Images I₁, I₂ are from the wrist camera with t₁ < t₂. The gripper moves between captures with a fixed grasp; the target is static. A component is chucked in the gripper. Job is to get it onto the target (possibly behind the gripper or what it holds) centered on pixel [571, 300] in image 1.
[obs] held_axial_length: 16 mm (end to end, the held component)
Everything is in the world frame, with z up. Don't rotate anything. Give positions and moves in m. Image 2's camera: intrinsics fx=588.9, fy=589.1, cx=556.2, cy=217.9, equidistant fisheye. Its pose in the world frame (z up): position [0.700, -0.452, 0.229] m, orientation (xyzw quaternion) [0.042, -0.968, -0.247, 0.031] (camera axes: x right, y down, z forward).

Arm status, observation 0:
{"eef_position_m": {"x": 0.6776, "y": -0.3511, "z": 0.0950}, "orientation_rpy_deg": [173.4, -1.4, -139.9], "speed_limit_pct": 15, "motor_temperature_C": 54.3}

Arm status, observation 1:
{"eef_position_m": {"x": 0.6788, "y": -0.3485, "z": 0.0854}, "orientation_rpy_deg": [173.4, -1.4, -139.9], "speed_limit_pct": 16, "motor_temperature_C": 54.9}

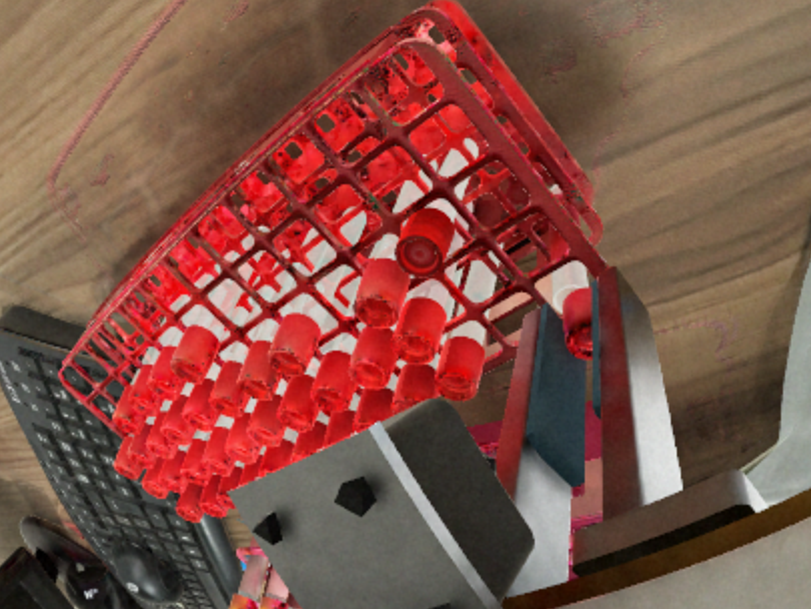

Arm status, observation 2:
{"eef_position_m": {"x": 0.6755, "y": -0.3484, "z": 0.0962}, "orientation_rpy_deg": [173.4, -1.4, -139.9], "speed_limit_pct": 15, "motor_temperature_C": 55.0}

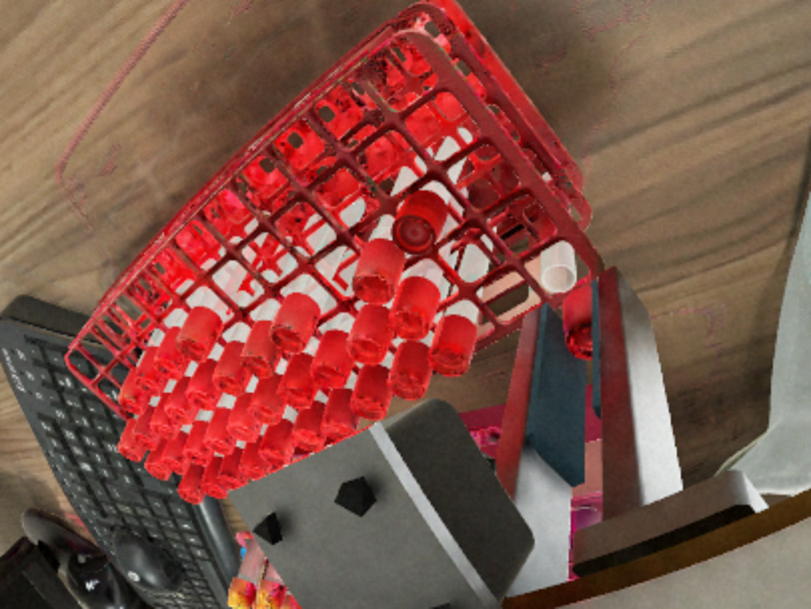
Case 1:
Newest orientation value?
[173.4, -1.4, -139.9]
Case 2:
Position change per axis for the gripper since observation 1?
{"x": -0.0033, "y": 0.0001, "z": 0.0108}
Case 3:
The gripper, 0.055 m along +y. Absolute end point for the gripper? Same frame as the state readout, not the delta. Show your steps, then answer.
Now at {"x": 0.6755, "y": -0.3484, "z": 0.0962}
Move by {"x": 0.0000, "y": 0.0550, "z": 0.0000}
x: 0.6755 + 0.0000 = 0.6755
y: -0.3484 + 0.0550 = -0.2934
z: 0.0962 + 0.0000 = 0.0962
So: {"x": 0.6755, "y": -0.2934, "z": 0.0962}
